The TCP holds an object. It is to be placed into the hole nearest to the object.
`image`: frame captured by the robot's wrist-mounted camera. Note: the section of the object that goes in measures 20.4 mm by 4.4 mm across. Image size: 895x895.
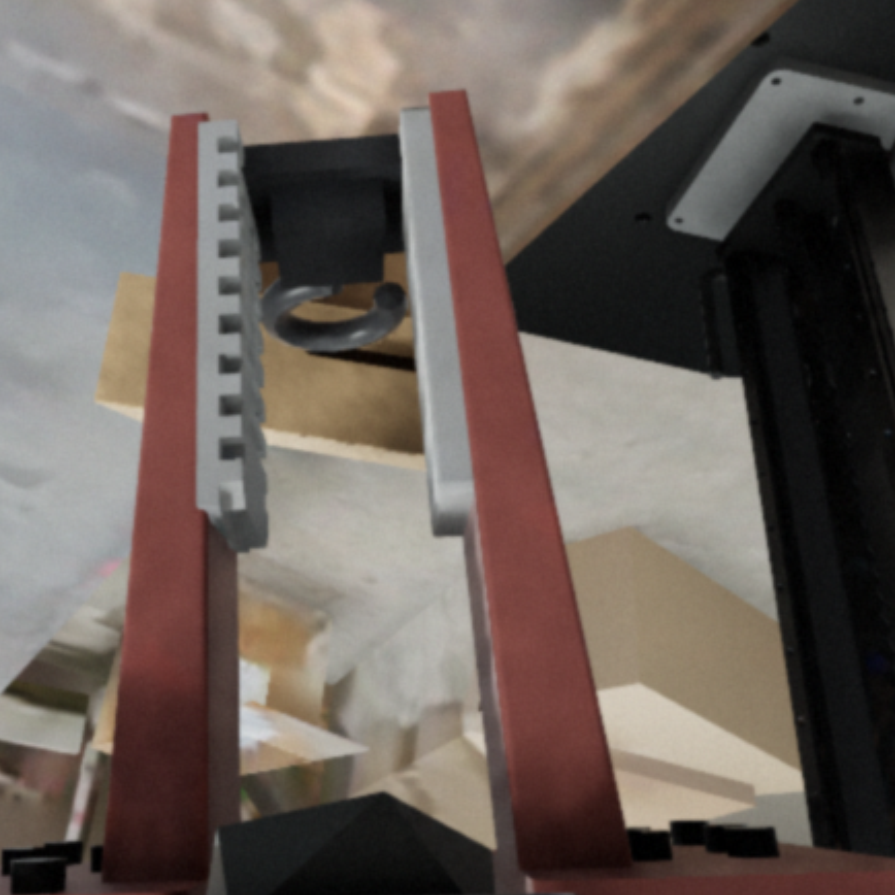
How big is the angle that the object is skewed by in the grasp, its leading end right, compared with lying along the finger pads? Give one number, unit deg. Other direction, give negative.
-1.9

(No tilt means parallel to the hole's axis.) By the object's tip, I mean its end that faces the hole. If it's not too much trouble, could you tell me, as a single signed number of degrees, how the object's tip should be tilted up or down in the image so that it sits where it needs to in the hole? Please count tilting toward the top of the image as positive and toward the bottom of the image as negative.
+18.0°

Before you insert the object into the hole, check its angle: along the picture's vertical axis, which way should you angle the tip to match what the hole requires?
Up

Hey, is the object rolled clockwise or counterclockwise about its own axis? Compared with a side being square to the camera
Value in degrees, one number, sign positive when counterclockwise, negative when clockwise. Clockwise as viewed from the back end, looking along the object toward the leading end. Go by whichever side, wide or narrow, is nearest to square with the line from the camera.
+1.0

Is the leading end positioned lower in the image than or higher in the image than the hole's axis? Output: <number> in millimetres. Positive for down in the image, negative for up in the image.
0

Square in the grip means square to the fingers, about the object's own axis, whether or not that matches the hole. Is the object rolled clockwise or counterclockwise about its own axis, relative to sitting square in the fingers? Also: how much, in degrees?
Counterclockwise, 0.9 degrees

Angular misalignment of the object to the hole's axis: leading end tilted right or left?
Right

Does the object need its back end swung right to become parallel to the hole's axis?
Yes

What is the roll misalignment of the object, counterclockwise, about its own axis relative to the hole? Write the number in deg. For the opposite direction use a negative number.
+13.1

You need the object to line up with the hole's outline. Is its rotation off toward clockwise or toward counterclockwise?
It's off toward counterclockwise.

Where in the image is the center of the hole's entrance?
[368, 347]

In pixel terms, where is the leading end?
[334, 343]

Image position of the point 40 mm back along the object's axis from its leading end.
[325, 179]

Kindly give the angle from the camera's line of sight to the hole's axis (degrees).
8.8 degrees

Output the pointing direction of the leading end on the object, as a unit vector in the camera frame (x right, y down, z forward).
[0.07, 0.49, 0.87]

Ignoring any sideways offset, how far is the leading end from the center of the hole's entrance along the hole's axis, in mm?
Unclear when looking along the axis: about 0 to 11 mm. A look from the side would help.

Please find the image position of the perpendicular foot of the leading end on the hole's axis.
[369, 342]

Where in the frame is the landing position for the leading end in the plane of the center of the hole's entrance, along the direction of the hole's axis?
[333, 348]

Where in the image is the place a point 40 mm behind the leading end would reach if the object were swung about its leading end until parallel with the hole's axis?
[339, 286]

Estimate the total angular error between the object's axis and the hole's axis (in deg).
18.1 degrees
